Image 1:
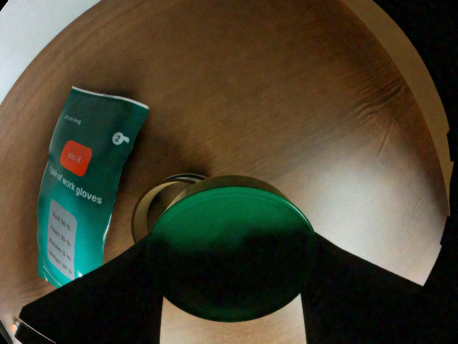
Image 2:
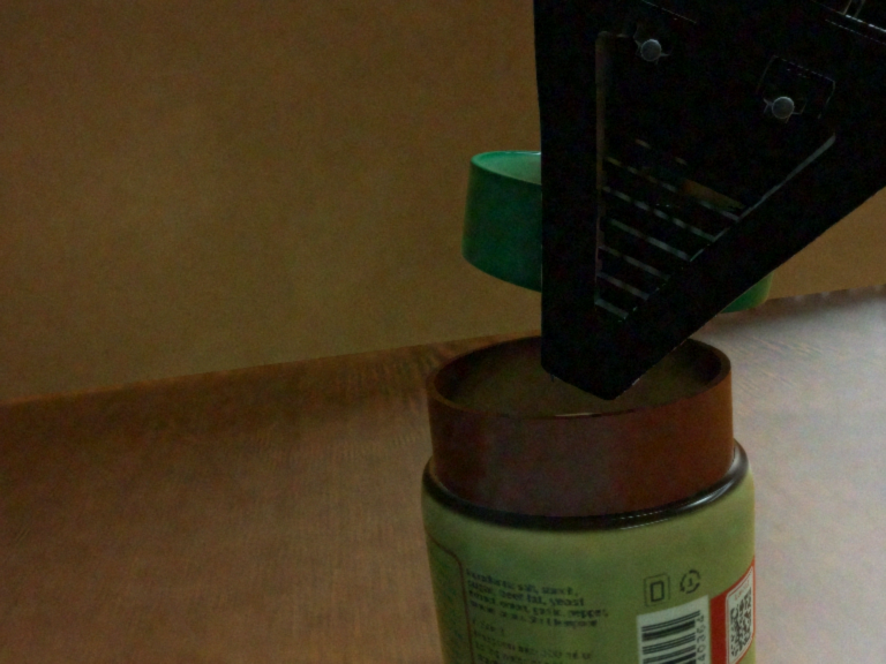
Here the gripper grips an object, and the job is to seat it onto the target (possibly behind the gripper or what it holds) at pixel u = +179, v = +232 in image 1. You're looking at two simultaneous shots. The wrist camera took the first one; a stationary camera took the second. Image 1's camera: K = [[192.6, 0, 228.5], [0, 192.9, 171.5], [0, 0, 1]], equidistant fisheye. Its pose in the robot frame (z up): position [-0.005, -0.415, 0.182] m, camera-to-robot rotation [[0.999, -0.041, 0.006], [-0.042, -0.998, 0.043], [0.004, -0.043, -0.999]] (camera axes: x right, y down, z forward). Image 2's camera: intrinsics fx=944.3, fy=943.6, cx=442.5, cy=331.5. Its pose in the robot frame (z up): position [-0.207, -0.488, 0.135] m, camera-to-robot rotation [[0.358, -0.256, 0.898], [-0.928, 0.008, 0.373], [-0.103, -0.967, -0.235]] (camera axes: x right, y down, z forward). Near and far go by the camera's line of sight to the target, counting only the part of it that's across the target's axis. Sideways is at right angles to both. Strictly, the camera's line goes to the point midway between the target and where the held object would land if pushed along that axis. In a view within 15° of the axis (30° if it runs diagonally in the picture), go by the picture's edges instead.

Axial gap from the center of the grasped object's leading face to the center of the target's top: 14.5 mm
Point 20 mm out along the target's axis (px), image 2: [566, 268]

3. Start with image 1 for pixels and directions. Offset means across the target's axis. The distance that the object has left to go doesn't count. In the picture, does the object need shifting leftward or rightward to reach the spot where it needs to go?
It needs shifting leftward.

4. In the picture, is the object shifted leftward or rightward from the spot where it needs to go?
It's shifted rightward.
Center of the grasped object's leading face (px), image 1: [231, 245]

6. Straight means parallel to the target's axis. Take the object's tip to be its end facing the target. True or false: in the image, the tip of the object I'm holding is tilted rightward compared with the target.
False

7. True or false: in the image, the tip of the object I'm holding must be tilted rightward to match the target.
True
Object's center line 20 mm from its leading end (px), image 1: [232, 273]
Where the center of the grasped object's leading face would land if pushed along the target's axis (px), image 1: [230, 236]
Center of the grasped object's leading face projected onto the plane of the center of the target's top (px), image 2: [614, 331]
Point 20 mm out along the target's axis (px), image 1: [168, 244]
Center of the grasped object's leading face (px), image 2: [610, 267]
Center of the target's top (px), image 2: [574, 368]
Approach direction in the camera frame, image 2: [0.10, 0.97, 0.23]

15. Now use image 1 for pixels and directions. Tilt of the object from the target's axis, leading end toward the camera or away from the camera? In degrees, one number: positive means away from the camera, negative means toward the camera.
-11.5

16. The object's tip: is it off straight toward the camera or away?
Toward, by 11.5°.

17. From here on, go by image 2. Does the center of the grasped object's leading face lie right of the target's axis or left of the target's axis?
Right

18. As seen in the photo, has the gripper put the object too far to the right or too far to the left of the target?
It has put it too far to the right.
